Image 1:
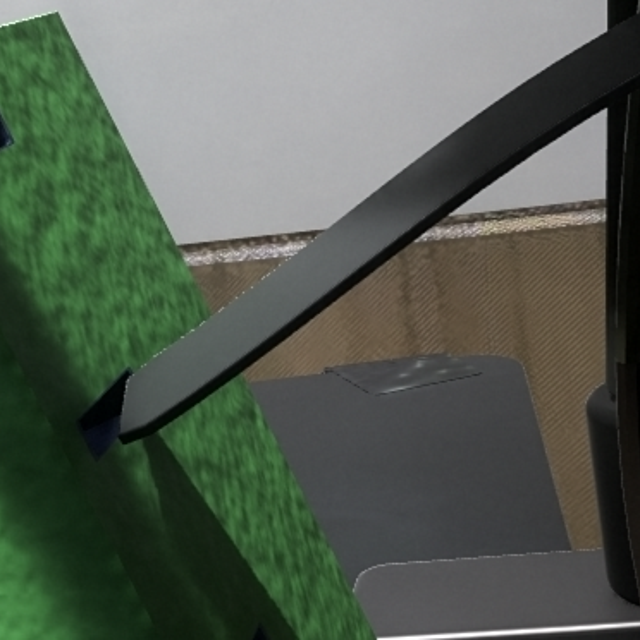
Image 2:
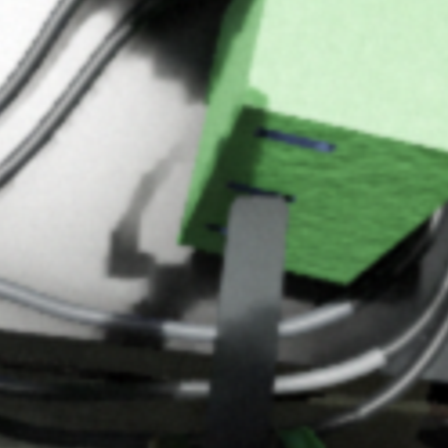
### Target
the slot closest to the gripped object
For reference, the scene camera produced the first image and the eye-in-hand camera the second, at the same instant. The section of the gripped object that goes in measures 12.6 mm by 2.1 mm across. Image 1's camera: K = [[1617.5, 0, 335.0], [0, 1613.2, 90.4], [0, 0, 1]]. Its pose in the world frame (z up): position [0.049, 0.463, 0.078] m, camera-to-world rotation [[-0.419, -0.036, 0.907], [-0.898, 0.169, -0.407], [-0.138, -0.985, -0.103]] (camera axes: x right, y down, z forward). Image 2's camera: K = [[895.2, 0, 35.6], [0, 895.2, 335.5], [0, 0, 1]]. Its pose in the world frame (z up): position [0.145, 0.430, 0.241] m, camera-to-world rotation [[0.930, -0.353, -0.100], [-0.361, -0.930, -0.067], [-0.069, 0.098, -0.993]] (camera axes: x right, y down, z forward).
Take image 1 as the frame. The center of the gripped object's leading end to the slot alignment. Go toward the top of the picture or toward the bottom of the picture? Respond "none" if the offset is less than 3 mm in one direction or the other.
none

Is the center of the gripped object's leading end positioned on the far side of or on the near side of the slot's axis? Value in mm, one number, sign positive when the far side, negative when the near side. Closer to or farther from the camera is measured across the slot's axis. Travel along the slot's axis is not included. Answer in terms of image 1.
+0.3

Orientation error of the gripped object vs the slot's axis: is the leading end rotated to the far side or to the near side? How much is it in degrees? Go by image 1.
near side, 2.4 degrees

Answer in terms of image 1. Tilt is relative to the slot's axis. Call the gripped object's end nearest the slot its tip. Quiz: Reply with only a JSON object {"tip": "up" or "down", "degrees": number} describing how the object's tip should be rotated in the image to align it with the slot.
{"tip": "up", "degrees": 9.2}

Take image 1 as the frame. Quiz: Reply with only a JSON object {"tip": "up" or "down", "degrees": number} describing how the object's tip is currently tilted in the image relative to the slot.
{"tip": "down", "degrees": 9.2}

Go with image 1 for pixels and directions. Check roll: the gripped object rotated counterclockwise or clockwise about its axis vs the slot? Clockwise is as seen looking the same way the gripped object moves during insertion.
counterclockwise

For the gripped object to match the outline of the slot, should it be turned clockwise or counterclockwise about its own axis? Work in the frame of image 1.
clockwise
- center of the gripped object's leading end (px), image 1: (125, 412)
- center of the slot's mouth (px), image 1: (113, 411)
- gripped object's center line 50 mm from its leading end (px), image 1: (609, 85)
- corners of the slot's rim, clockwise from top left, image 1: (127, 369), (145, 403), (97, 458), (78, 421)
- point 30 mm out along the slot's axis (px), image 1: (423, 271)
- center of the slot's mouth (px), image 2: (260, 192)
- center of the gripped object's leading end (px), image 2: (260, 197)
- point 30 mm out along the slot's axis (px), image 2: (233, 320)
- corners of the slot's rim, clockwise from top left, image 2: (231, 182), (294, 196), (290, 202), (228, 188)
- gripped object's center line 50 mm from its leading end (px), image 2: (239, 412)
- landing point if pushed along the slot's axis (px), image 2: (261, 193)
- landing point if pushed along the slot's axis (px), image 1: (116, 416)

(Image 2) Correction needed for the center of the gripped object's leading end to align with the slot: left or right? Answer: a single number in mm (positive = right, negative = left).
-0.1
